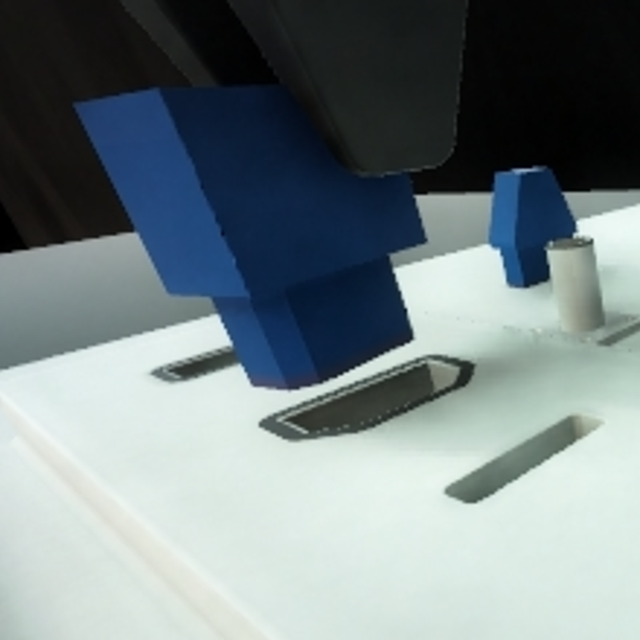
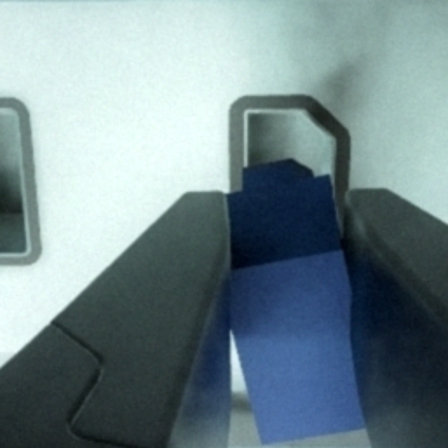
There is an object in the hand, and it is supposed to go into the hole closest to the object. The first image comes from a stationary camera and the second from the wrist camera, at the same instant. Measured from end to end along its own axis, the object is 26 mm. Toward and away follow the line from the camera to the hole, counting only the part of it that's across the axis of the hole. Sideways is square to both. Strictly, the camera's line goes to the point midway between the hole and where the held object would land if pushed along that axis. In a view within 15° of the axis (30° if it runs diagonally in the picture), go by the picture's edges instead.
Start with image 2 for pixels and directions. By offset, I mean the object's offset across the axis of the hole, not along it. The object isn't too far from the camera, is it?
Yes, it is.
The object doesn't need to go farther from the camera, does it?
No, it doesn't.
